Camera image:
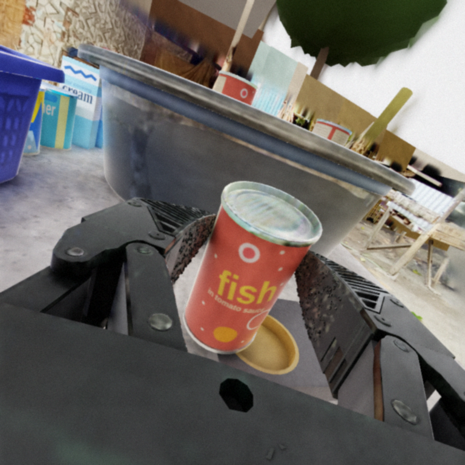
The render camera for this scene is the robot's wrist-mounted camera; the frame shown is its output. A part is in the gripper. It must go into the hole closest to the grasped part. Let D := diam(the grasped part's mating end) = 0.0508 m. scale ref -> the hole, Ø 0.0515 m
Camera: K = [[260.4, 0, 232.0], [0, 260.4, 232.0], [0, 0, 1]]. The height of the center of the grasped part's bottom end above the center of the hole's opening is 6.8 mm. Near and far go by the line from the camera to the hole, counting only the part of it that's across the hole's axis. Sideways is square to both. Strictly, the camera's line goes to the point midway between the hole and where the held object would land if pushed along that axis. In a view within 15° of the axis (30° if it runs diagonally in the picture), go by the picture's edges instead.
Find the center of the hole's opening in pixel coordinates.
[261, 336]
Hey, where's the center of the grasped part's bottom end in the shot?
[220, 317]
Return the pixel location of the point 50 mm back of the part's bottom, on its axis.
[246, 263]
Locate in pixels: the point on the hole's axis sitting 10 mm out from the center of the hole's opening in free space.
[266, 326]
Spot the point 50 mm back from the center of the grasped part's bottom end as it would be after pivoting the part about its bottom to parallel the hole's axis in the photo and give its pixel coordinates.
[249, 255]
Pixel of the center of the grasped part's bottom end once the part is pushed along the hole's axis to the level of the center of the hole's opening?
[217, 324]
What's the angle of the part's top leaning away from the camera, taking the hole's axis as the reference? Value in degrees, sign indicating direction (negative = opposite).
-11.8
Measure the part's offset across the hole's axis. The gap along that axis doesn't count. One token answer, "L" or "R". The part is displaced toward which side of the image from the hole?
L
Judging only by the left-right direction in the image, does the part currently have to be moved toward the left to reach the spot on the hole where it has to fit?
No
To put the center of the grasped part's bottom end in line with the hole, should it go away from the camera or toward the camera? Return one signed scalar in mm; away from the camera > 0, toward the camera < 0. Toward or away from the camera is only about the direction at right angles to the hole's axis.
13
